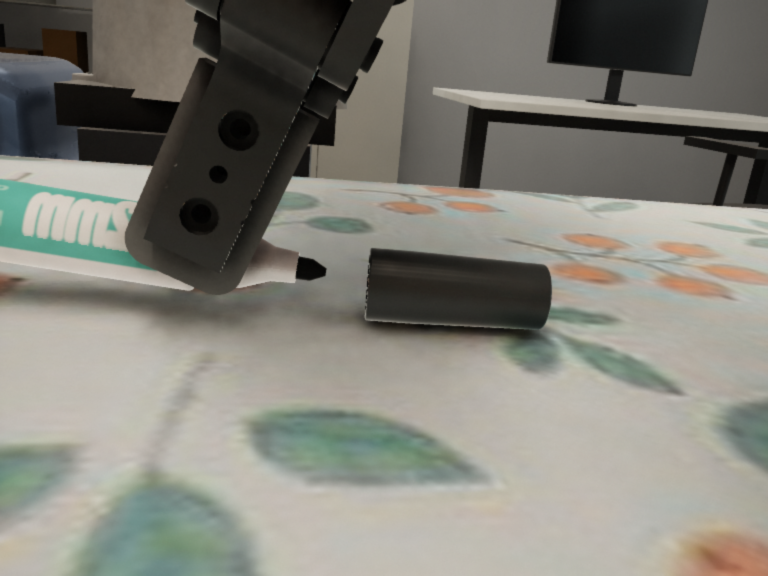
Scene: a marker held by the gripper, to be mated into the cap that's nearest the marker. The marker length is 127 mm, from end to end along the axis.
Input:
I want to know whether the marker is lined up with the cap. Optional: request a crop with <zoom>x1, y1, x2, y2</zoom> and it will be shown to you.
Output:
<zoom>250, 210, 420, 380</zoom>
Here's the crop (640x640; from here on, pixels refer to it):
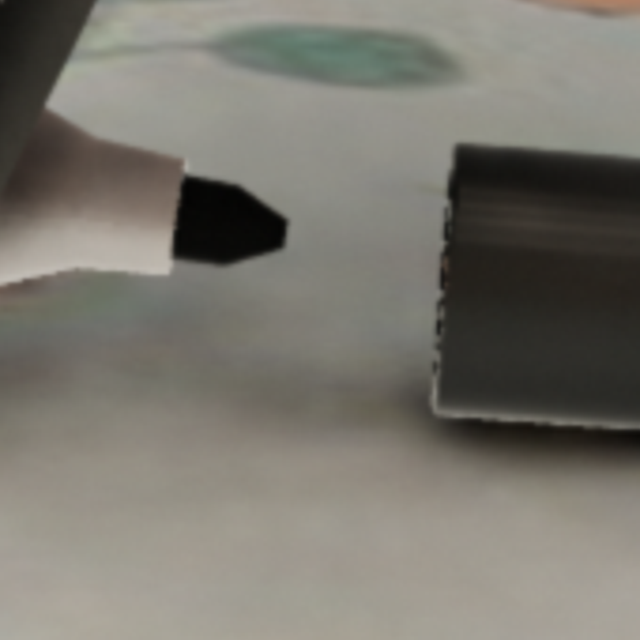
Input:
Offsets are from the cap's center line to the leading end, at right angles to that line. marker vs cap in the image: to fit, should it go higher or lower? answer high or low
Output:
low
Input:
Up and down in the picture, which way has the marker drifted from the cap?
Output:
Up
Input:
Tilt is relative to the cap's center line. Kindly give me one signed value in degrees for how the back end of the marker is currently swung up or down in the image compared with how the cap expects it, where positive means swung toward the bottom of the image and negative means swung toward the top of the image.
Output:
-4.7°
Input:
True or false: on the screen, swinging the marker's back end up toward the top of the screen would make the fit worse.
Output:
True
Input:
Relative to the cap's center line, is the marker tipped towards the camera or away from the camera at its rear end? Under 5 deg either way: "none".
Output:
none
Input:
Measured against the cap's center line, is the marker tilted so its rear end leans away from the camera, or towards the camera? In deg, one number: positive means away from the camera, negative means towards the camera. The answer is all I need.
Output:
-2.3
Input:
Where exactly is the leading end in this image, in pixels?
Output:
(286,234)
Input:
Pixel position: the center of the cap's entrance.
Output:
(442,278)
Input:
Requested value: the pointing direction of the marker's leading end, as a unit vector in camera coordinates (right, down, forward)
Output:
[0.98, 0.16, 0.09]
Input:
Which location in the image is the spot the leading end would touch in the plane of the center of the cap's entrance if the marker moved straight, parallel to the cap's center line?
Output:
(445,246)
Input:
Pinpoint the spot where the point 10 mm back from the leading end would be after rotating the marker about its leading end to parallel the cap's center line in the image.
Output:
(103,220)
